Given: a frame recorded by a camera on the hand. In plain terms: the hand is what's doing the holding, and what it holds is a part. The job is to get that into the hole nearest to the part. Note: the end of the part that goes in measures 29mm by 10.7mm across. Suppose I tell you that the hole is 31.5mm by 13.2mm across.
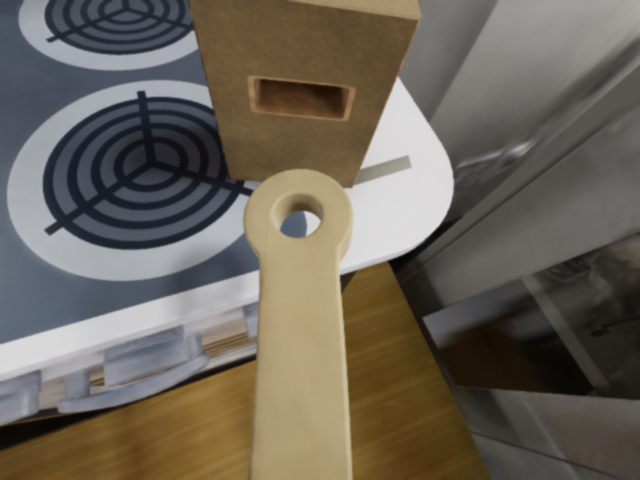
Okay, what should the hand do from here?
Twist the part 10° clockwise, as seen from its tail end. Then push it straight in.
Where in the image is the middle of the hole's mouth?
(301, 100)
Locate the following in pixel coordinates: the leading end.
(298, 178)
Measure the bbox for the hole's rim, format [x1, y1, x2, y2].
[253, 76, 351, 119]
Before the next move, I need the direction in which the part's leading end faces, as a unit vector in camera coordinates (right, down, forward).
[-0.04, -0.91, 0.41]
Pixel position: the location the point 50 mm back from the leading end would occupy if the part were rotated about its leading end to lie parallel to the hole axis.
(293, 362)
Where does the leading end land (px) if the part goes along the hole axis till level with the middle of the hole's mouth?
(300, 99)
